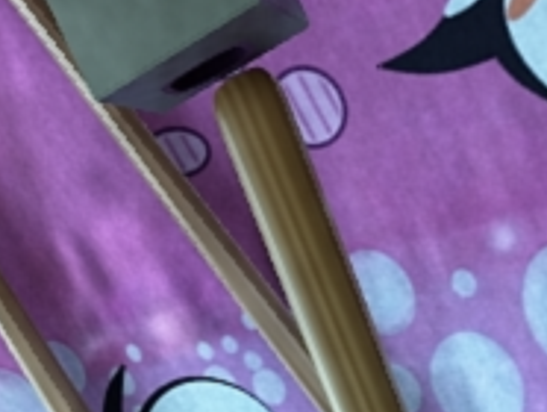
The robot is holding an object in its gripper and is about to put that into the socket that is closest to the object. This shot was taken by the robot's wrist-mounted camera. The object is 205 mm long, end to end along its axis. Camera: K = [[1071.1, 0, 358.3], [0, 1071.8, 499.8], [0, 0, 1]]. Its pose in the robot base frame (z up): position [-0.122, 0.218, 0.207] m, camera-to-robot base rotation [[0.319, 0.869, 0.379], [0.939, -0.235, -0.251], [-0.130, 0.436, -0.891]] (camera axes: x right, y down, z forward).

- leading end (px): (240, 79)
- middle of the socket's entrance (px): (209, 69)
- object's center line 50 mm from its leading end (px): (368, 403)
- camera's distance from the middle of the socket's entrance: 16.1 cm
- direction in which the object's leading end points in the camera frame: [-0.37, -0.93, 0.00]
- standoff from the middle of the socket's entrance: 0.17 cm
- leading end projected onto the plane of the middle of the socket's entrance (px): (235, 68)

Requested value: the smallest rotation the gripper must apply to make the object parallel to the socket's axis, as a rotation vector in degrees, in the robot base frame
[-1, 8, 1]

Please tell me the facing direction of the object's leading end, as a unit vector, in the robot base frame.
[-0.92, -0.13, -0.36]

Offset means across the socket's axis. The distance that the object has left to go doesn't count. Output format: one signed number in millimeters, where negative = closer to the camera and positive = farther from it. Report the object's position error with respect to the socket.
5.0

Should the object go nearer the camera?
Yes

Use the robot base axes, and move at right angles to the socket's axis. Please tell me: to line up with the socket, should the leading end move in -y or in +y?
-y

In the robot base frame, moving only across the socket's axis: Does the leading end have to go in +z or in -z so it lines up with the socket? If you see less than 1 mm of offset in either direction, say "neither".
+z

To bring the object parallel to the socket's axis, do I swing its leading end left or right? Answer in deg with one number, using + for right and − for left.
-3

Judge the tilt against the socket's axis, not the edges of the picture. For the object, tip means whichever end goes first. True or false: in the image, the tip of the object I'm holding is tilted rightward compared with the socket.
True

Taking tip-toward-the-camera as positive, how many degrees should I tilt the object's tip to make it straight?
8 degrees

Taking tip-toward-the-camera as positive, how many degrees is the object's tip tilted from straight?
-8 degrees
